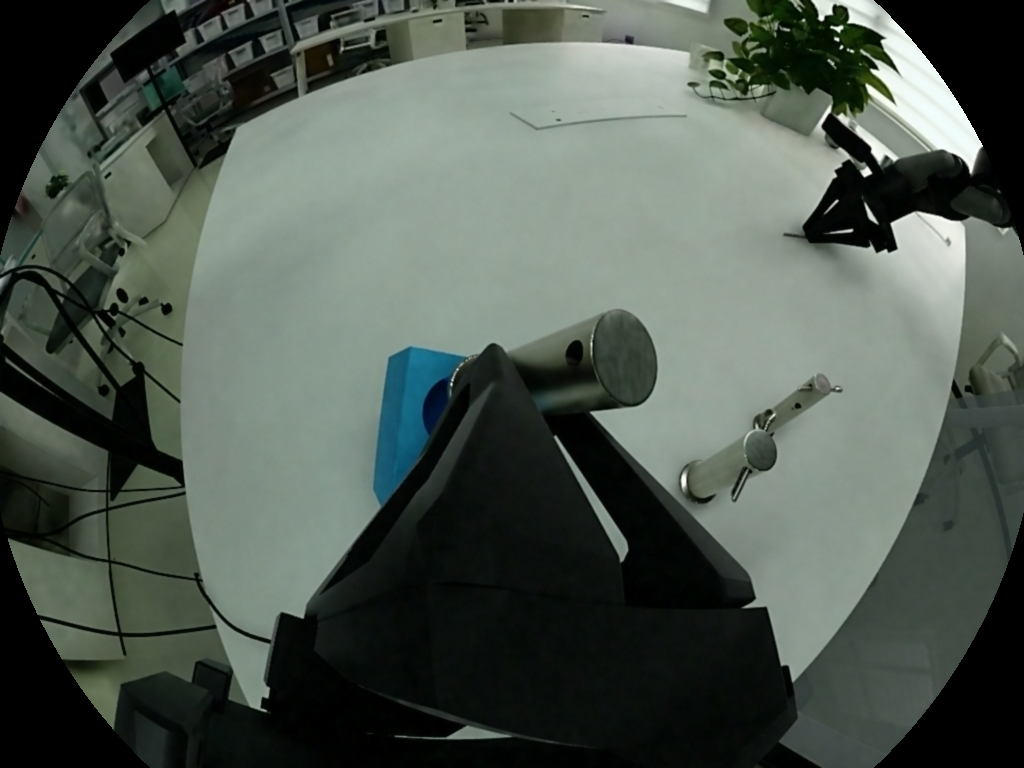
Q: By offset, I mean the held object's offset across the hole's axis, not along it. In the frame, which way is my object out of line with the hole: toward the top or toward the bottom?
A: top

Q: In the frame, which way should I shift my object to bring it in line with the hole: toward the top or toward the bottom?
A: bottom

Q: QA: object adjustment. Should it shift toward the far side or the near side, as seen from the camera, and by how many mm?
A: Near side, 3 mm

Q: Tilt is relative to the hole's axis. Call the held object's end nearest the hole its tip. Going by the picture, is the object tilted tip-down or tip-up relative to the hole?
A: tip-down
